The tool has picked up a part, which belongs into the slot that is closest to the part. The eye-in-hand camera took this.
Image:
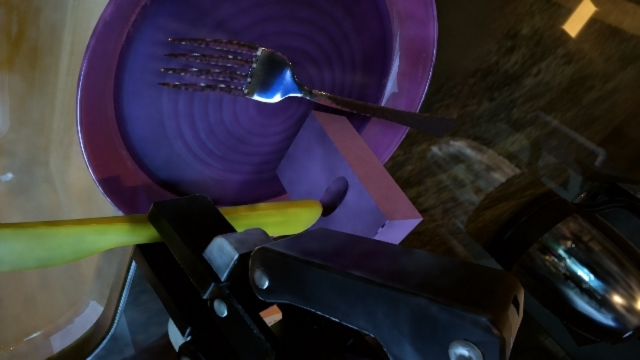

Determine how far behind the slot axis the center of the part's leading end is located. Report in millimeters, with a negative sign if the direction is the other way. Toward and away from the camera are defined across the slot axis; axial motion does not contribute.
+2

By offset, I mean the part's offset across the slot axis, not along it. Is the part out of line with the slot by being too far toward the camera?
No

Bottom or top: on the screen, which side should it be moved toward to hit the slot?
top

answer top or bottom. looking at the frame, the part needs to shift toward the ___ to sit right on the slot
top

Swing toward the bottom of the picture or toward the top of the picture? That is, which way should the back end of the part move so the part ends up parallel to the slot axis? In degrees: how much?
Up, 1°

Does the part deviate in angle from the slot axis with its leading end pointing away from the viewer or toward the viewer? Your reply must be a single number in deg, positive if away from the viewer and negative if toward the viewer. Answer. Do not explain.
+6

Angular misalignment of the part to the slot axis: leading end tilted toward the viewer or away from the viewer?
Away

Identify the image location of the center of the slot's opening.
(332, 196)

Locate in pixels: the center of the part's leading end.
(316, 215)

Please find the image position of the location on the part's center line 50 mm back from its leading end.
(232, 221)

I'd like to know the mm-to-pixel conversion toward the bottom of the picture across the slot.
1.9

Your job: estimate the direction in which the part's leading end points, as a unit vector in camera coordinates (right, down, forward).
[0.68, 0.02, 0.73]

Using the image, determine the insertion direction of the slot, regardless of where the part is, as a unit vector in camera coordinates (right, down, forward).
[0.75, 0.03, 0.66]

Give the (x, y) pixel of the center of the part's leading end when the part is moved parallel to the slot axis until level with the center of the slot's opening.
(330, 215)

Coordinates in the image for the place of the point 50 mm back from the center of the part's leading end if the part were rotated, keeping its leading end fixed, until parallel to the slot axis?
(226, 220)

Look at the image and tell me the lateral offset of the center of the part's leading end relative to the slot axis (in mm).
10 mm
